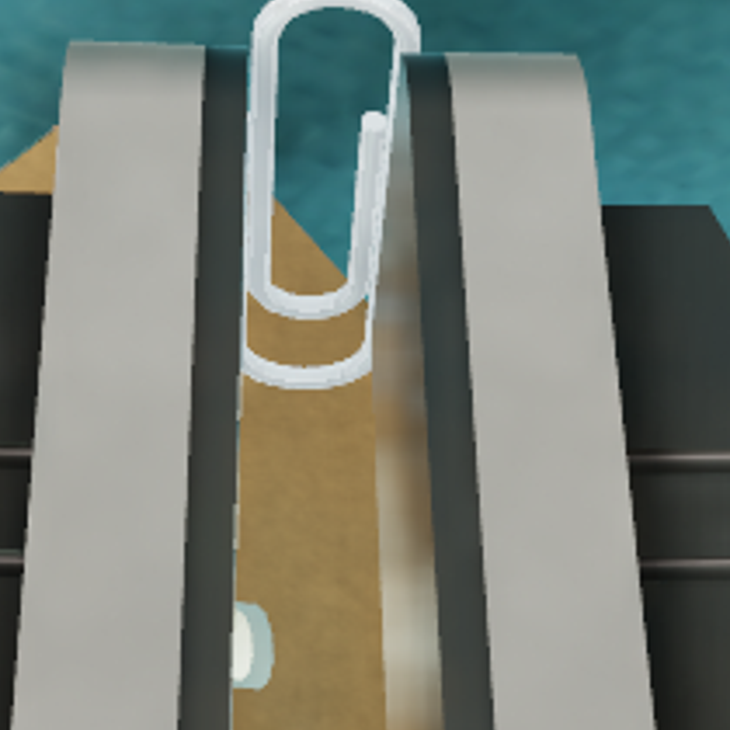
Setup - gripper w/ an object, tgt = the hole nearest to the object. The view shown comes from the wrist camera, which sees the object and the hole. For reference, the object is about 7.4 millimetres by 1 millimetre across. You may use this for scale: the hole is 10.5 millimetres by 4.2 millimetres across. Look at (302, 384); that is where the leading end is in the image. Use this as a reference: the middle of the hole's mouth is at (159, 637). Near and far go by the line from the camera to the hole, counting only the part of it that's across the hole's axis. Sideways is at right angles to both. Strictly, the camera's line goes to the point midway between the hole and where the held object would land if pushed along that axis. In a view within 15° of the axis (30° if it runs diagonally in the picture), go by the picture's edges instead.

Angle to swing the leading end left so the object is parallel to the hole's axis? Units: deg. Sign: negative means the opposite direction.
15
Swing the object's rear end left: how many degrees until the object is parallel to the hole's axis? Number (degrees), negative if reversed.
-15
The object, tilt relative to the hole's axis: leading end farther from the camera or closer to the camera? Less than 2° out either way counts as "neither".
farther
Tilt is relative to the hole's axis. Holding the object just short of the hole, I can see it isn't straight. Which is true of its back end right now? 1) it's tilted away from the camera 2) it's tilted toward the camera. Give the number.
2
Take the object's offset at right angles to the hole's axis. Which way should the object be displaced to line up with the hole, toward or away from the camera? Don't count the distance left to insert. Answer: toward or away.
toward
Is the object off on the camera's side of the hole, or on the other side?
the other side
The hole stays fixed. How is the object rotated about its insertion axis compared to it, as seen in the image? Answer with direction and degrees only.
clockwise 4 degrees
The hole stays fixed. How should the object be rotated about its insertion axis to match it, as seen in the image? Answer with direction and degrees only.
counterclockwise 4 degrees
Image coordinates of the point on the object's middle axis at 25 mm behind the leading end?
(324, 36)
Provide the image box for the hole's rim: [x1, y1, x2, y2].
[64, 595, 252, 678]
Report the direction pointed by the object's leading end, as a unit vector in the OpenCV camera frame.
[-0.08, 0.56, 0.83]
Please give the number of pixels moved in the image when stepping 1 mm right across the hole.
18.4
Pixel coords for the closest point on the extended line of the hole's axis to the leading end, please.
(303, 420)
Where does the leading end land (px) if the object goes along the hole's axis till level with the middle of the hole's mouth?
(159, 603)
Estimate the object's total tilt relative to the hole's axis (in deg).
17°
